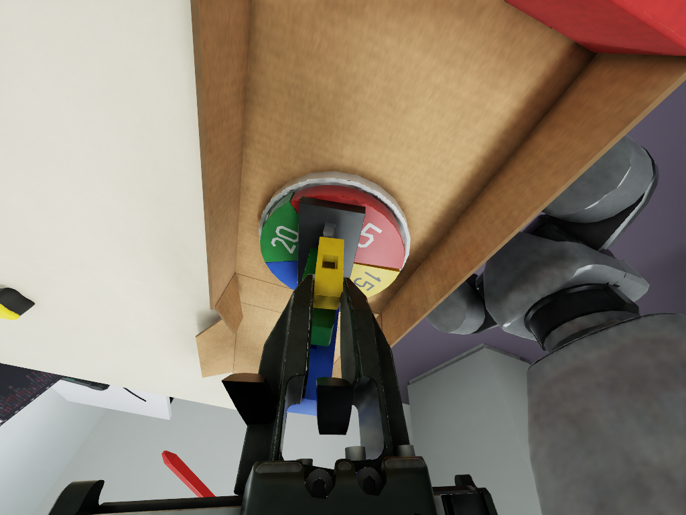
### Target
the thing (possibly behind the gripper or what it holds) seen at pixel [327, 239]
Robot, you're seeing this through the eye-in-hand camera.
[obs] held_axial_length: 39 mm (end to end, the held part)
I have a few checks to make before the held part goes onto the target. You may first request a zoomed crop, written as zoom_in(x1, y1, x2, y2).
zoom_in(280, 210, 380, 310)
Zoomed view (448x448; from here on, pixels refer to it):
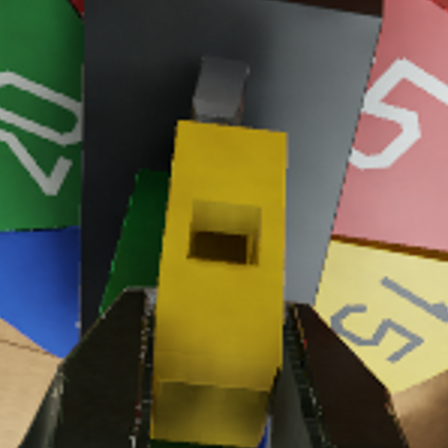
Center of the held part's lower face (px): (226, 163)
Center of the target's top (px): (213, 131)
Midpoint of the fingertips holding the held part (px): (215, 307)
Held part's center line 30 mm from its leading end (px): (213, 349)
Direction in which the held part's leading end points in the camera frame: [0.02, -0.74, 0.68]
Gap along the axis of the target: 2.5 mm
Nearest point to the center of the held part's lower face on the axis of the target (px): (210, 143)
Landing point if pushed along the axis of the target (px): (229, 151)

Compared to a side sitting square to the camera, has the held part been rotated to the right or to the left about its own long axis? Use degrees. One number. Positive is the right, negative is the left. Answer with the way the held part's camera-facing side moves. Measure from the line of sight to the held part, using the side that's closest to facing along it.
+3

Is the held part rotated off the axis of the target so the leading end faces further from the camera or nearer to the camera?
Nearer

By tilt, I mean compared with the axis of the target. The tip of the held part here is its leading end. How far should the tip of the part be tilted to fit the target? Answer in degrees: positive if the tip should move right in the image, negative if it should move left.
+4°

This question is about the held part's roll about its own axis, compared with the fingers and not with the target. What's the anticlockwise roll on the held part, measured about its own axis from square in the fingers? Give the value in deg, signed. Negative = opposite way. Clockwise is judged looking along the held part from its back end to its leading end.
+1

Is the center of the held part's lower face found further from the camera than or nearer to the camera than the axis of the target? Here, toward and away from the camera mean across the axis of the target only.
Further

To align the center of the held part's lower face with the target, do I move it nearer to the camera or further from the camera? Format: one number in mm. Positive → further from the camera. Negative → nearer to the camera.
-2.9
